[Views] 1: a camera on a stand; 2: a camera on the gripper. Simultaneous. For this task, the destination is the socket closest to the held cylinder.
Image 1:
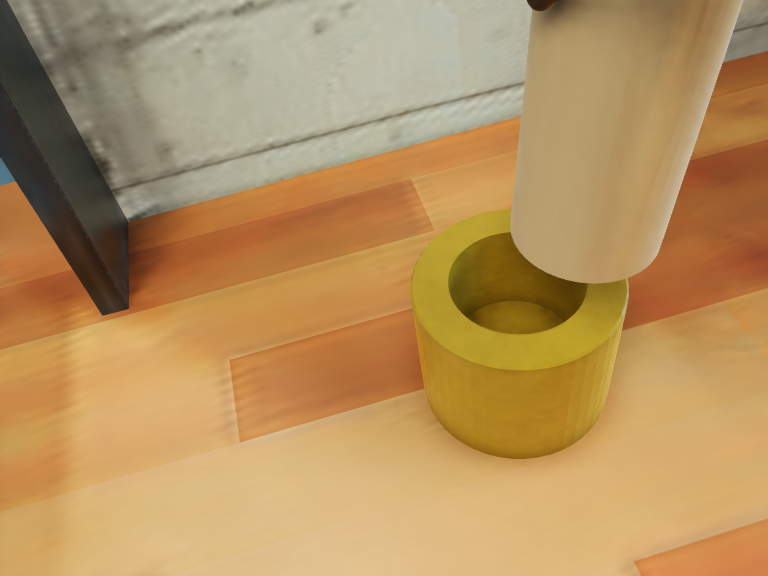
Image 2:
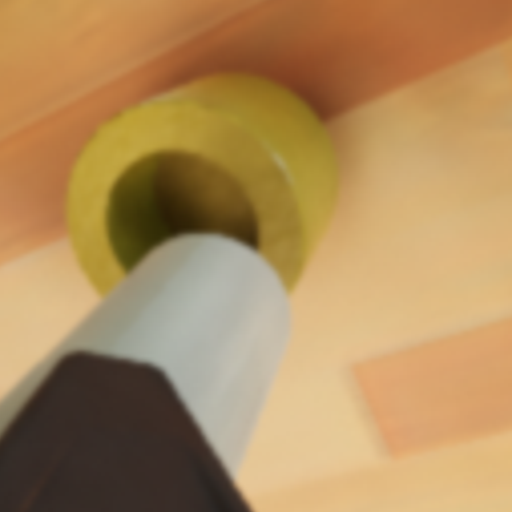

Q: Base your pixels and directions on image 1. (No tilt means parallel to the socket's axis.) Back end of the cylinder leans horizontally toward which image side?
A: Right
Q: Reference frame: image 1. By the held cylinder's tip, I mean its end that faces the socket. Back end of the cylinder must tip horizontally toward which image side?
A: Left
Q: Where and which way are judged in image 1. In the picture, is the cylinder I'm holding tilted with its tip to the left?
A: Yes
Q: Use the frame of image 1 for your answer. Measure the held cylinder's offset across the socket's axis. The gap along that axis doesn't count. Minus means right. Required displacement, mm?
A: 13.3 mm
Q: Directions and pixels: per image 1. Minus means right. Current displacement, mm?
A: -13.3 mm
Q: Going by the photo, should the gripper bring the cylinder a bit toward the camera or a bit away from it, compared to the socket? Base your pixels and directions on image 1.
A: A bit away from the camera, 6.3 mm.
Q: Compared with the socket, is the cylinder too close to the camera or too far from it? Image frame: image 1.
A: Too close
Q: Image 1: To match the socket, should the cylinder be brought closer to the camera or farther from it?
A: Farther
